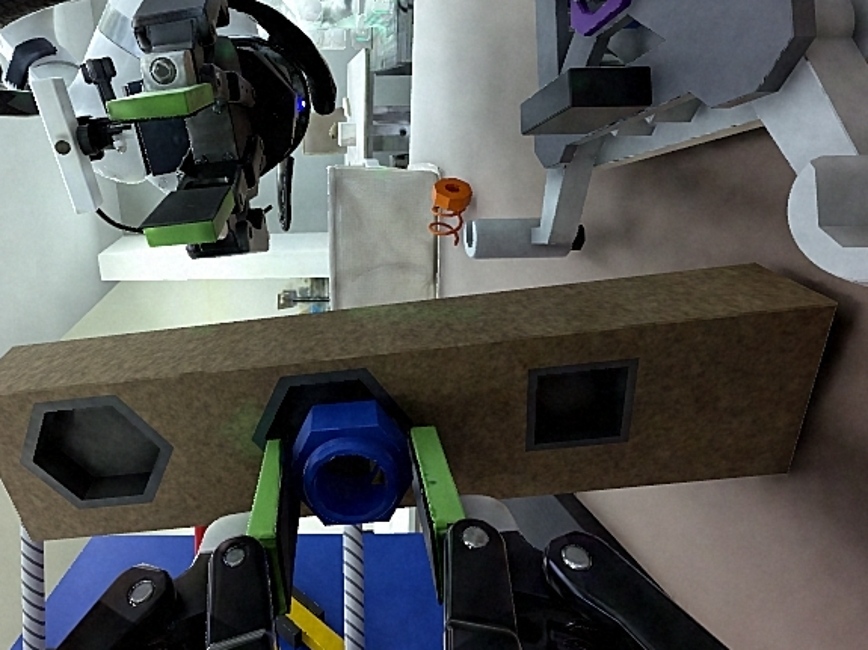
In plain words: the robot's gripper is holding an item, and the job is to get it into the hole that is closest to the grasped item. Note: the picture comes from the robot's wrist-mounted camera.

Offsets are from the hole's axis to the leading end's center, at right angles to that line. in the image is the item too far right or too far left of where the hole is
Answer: too far right

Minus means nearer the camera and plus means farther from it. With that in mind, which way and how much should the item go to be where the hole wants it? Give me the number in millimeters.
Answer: -2.8 mm

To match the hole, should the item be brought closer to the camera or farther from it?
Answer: Closer

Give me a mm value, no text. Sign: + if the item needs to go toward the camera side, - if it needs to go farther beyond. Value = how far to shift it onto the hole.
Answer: 2.8

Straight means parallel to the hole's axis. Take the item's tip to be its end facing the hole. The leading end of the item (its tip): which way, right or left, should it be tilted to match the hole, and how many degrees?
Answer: Left, 2°

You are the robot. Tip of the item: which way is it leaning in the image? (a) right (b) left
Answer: a

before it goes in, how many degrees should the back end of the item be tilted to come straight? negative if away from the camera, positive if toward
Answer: -7°

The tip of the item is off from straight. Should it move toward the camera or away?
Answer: toward
